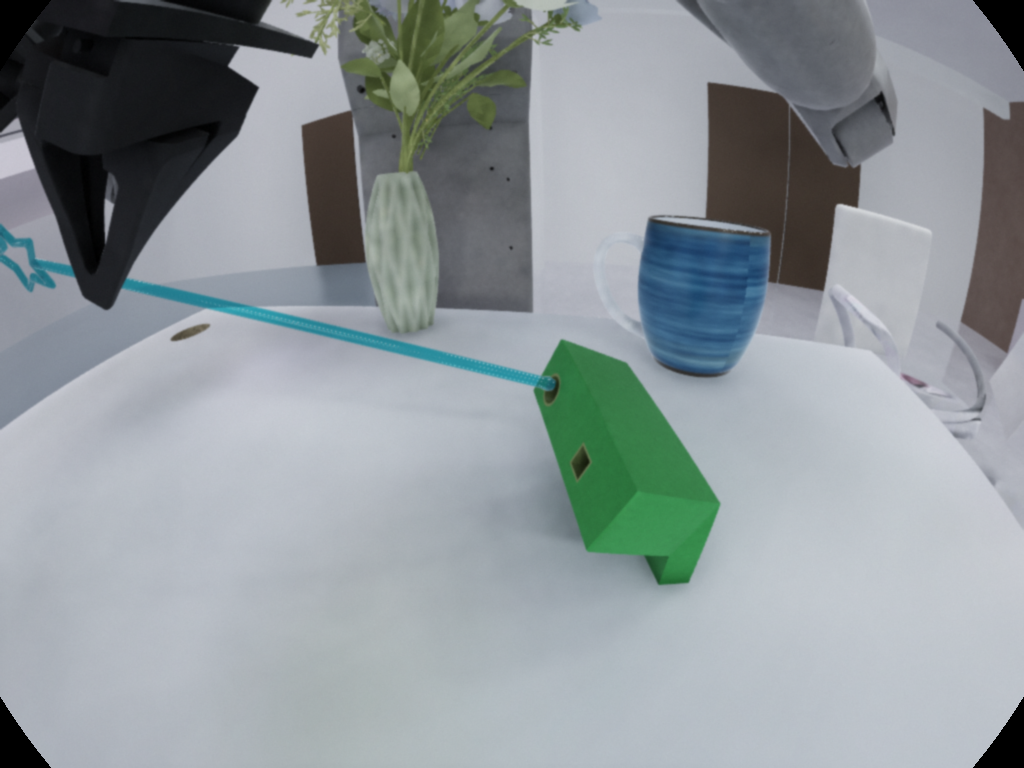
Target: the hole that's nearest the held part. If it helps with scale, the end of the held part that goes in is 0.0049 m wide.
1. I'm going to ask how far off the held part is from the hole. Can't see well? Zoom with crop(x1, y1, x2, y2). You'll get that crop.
crop(460, 320, 570, 430)
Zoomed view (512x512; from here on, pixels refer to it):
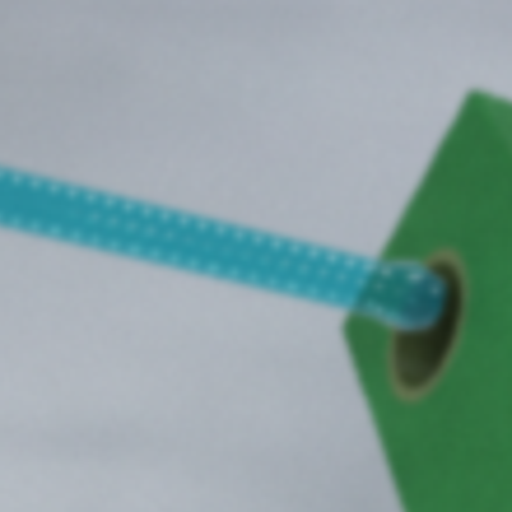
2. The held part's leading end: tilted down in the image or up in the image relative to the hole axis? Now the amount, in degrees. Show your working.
Leading end at (439, 303)
30 mm back along its center line: (47, 208)
If it were straight, that would be at (56, 187)
The difference has a component of 21.9 px down in the image
At about 14.67 px/mm, that's 21.9 / 14.67 = 1.5 mm
Its rear end leans asin(1.5 / 30) = 3° that way, so its leading end points up in the image
So: 3° up
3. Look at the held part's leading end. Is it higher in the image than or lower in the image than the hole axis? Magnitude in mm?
1.8 mm higher
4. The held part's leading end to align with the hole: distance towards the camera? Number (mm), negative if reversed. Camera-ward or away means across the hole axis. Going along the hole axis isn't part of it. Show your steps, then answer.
Leading end at (439, 303), hole at (426, 324)
Gap along the axis ≈ 0.8 mm
Pushed straight in, it lands at (448, 306)
Its miss has a component of 15.8 px towards the camera
Scale that way ≈ 5.85 px/mm
Offset = 15.8 / 5.85 = 2.7 mm
So: -2.7
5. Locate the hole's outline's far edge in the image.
(400, 316)
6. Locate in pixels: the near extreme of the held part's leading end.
(451, 306)
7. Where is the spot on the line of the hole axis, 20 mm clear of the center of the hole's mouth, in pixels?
(182, 252)
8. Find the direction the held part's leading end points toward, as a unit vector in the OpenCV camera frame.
[0.92, 0.22, 0.31]
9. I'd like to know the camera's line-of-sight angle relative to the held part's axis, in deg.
66
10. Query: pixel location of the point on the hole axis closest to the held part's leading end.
(417, 322)
